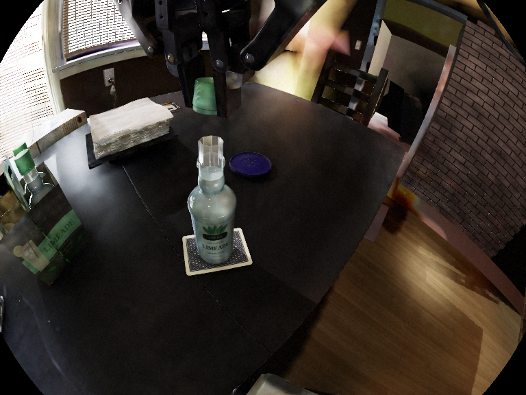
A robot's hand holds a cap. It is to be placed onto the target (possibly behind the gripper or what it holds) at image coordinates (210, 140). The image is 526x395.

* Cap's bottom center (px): [209, 109]
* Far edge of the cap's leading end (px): [209, 104]
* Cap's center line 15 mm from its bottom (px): [211, 90]
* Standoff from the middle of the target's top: 27.5 mm
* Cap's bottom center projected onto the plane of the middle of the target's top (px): [209, 141]
